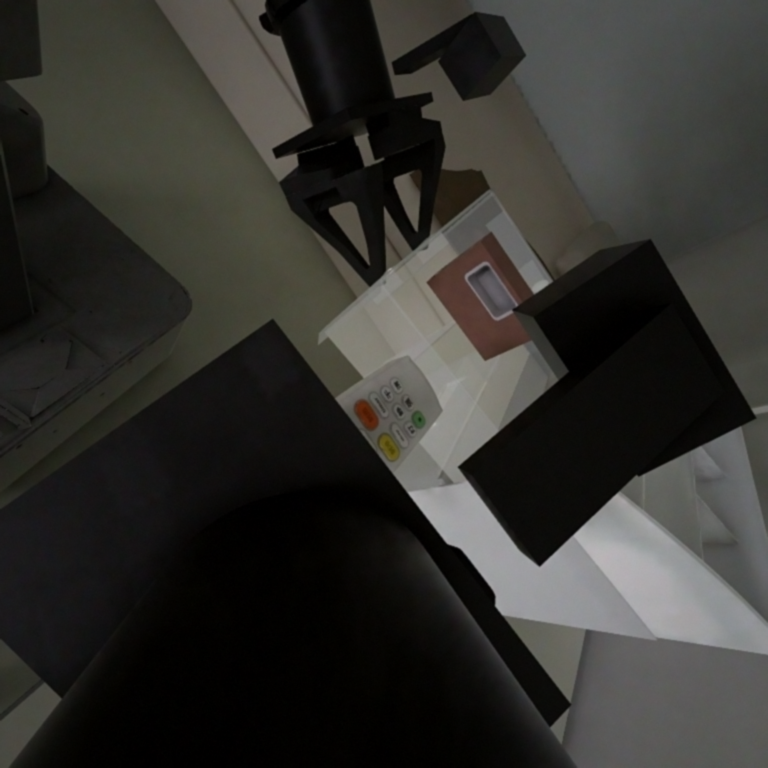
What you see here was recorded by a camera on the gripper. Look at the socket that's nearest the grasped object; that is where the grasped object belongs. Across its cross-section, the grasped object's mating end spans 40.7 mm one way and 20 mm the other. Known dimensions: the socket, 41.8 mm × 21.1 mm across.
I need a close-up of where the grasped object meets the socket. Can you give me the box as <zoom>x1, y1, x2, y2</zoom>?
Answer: <zoom>290, 260, 540, 510</zoom>
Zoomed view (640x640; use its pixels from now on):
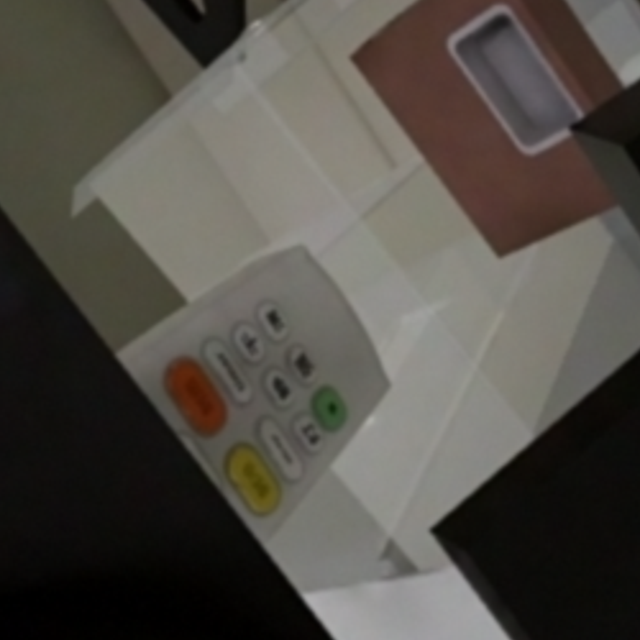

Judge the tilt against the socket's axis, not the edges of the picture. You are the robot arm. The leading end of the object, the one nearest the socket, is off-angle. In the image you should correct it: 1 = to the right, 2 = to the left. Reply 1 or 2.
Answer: 2

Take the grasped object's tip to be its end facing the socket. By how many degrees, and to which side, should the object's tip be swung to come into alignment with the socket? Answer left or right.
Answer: 11.3 degrees, left

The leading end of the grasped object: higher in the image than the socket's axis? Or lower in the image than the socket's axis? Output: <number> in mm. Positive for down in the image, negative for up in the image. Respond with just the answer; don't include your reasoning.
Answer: -1

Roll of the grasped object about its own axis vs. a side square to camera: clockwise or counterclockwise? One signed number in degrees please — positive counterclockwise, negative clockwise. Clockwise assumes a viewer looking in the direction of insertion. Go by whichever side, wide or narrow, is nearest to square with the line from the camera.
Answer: -19.2

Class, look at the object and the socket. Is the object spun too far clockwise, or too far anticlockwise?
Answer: clockwise

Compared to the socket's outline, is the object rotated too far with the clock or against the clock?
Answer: with

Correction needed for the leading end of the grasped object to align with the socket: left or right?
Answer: Right

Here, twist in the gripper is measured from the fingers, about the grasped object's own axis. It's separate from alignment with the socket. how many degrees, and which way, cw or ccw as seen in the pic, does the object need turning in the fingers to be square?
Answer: 6.4° ccw

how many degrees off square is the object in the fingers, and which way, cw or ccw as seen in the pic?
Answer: 6.4° cw

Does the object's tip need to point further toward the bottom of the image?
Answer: Yes

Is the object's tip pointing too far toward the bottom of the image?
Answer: No

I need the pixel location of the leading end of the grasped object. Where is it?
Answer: (331,315)

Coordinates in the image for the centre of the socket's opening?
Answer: (515,82)

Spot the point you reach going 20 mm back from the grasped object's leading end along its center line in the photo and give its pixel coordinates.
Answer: (274,368)

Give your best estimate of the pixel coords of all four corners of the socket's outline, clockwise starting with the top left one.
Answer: (450,46), (504,9), (581,120), (525,150)

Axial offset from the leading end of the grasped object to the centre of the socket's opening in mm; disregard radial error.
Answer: 130 mm

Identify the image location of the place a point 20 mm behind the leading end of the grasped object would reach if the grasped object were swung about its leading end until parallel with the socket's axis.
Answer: (290,369)

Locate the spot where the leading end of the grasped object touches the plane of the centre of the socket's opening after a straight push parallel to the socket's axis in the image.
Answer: (509,78)

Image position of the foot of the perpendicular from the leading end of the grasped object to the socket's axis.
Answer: (340,321)
